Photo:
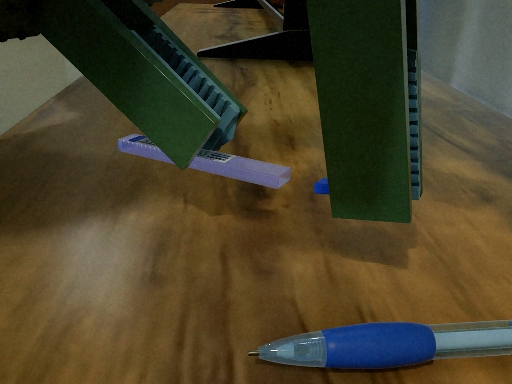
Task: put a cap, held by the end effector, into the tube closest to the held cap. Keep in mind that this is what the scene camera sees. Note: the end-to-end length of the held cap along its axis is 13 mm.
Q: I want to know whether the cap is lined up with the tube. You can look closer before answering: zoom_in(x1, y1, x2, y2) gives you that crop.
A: zoom_in(250, 130, 350, 230)
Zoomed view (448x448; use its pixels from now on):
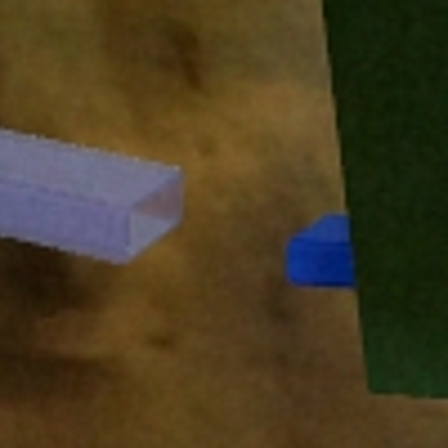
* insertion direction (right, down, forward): [-0.88, -0.22, 0.42]
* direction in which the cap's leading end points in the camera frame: [-0.89, -0.06, 0.44]
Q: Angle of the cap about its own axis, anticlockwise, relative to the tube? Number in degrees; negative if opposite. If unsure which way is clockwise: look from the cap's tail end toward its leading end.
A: -5
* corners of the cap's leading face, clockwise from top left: [284, 240], [327, 211], [328, 256], [285, 286]
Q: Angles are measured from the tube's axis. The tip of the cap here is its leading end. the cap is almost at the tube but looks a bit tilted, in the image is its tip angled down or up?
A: its tip is angled down.
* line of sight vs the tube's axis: 68°
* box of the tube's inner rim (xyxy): [126, 175, 182, 258]
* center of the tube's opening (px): [155, 216]
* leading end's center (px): [307, 248]
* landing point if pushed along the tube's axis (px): [156, 213]
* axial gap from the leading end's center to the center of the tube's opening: 12.5 mm
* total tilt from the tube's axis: 9°
